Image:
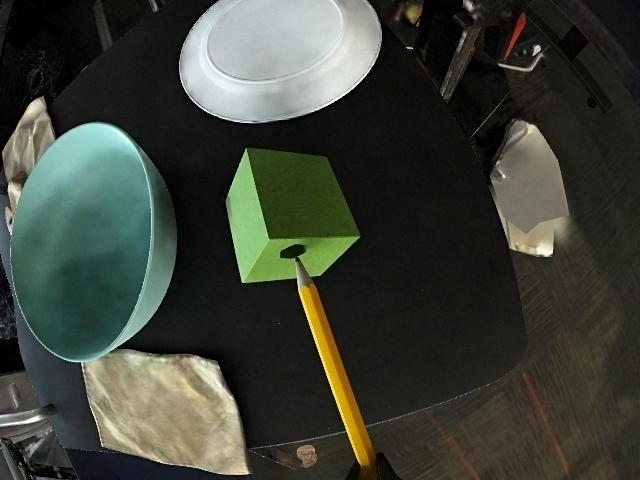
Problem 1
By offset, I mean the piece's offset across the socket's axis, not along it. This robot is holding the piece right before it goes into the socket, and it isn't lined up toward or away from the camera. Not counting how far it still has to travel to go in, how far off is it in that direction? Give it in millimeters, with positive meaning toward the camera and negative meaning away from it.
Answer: +2.6 mm
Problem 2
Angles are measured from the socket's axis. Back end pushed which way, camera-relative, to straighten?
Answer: Toward the camera.
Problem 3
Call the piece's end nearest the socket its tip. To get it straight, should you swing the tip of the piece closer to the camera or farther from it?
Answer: farther
